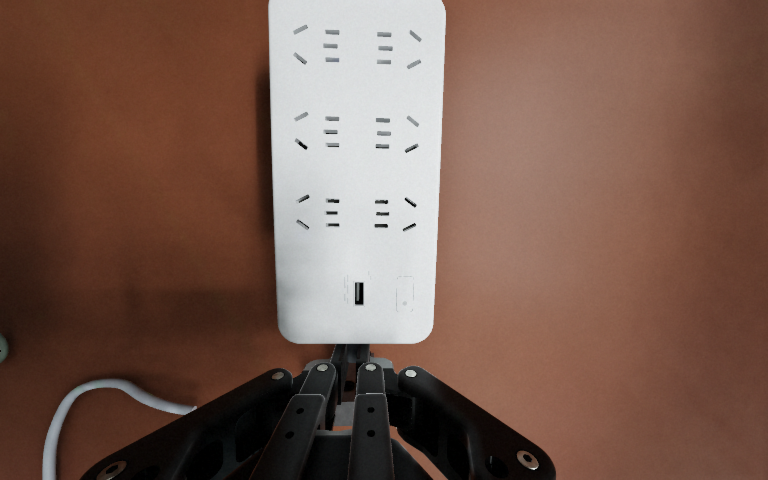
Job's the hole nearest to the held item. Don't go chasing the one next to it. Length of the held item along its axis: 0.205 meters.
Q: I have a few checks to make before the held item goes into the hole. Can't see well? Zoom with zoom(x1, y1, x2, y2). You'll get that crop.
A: zoom(280, 260, 420, 400)
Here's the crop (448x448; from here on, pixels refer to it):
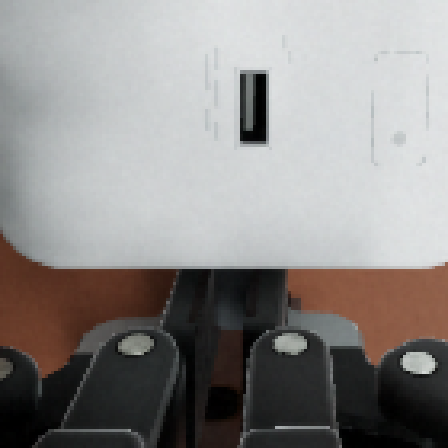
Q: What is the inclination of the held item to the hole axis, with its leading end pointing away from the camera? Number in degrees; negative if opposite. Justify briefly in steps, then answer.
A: Leading end at [236, 318]
50 mm back along its center line: [237, 71]
If it were straight, that would be at [242, 71]
The difference has a component of 0.8 px toward the camera
At about 1.49 px/mm, that's 0.8 / 1.49 = 0.5 mm
Its rear end leans asin(0.5 / 50) = 1° that way, so its leading end points away from the camera
Final answer: 1
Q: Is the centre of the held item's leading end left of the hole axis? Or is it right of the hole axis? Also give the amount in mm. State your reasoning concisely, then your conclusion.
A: Leading end at [236, 318], hole at [212, 403]
Gap along the axis ≈ 21.3 mm
Pushed straight in, it lands at [234, 418]
Its miss has a component of 22.0 px right
Scale that way ≈ 4.98 px/mm
Offset = 22.0 / 4.98 = 4.4 mm
Final answer: right, 4.4 mm
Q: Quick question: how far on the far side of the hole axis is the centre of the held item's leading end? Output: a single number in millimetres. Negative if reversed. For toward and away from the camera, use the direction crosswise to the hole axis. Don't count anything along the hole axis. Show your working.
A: Leading end at [236, 318], hole at [212, 403]
Gap along the axis ≈ 21.3 mm
Pushed straight in, it lands at [234, 418]
Its miss has a component of 16.5 px toward the camera
Scale that way ≈ 3.62 px/mm
Offset = 16.5 / 3.62 = 4.6 mm
Final answer: -4.6
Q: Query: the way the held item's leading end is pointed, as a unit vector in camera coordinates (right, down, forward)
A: [-0.02, 0.99, 0.11]
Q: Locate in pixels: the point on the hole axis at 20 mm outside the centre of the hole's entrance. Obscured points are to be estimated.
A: [214, 311]
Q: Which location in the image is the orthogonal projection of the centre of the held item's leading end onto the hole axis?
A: [214, 305]
